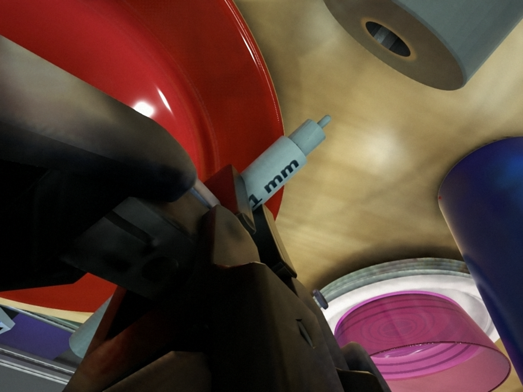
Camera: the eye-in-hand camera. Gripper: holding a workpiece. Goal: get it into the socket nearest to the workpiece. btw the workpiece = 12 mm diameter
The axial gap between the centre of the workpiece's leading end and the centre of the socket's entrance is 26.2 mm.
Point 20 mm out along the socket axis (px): (342, 98)
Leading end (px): (330, 116)
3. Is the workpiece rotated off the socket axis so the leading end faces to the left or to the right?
Right
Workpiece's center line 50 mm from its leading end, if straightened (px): (243, 229)
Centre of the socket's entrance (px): (387, 39)
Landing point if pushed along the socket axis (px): (384, 44)
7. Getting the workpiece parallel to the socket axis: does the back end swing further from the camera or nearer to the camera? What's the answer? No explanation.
Further
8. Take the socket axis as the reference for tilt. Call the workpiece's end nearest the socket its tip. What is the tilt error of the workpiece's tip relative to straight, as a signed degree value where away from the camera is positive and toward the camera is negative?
+23°
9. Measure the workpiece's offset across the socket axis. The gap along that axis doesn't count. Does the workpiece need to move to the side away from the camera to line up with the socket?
No
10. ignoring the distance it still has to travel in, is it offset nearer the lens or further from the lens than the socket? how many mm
further from the lens, 5.8 mm
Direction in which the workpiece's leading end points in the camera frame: [0.73, -0.68, 0.11]
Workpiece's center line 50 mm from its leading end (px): (216, 221)
